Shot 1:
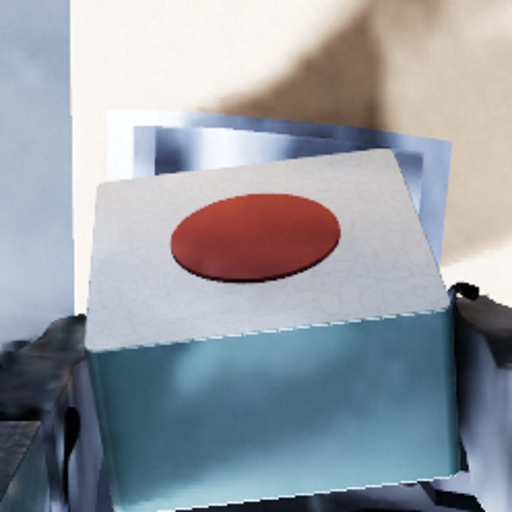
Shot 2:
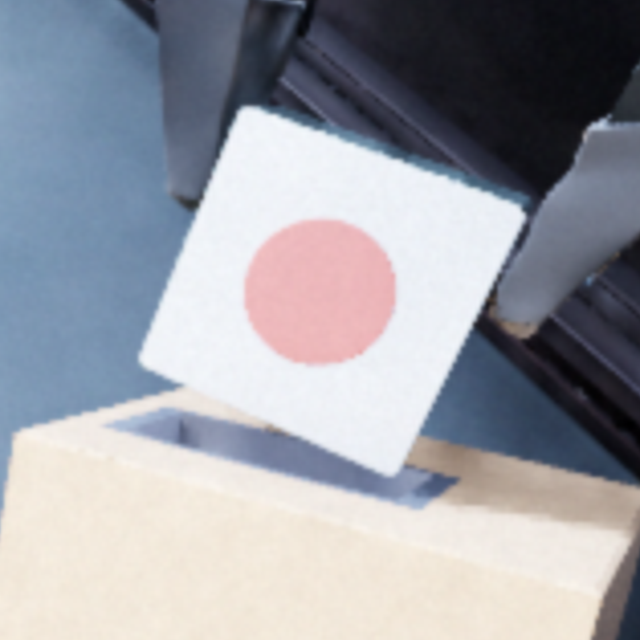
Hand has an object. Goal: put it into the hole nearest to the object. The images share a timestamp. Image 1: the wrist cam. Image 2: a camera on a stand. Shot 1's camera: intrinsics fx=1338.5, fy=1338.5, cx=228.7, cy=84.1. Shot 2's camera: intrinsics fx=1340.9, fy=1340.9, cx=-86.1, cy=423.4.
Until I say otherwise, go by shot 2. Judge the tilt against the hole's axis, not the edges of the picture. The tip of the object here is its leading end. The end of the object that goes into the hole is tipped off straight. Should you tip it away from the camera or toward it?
toward

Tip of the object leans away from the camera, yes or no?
Yes

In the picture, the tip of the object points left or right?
left

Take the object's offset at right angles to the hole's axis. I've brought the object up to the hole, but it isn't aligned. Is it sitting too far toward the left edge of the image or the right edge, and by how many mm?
The left edge, 1.5 mm

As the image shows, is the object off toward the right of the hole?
No

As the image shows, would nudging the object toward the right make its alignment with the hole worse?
No
